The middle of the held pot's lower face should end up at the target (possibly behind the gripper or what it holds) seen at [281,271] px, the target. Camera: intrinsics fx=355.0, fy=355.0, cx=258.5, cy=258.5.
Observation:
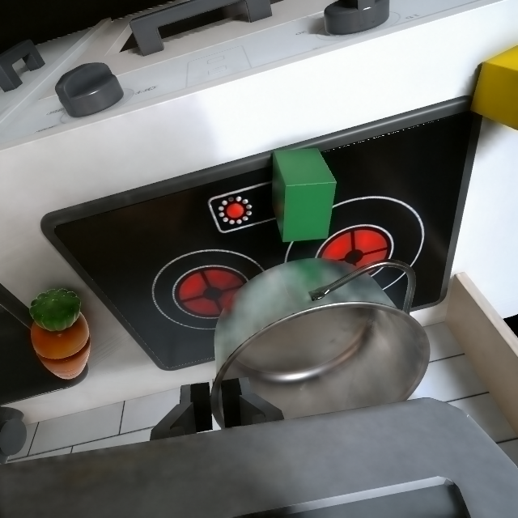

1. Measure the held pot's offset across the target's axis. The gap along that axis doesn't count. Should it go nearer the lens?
No
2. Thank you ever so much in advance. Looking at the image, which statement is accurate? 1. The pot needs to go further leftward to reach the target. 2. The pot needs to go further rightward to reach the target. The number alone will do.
1
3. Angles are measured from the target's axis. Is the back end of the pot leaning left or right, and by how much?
Right, 5°
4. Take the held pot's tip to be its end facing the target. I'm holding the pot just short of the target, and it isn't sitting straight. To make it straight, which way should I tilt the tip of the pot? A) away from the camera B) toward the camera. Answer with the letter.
B
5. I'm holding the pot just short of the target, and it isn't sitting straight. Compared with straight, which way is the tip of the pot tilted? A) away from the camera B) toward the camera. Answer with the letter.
A
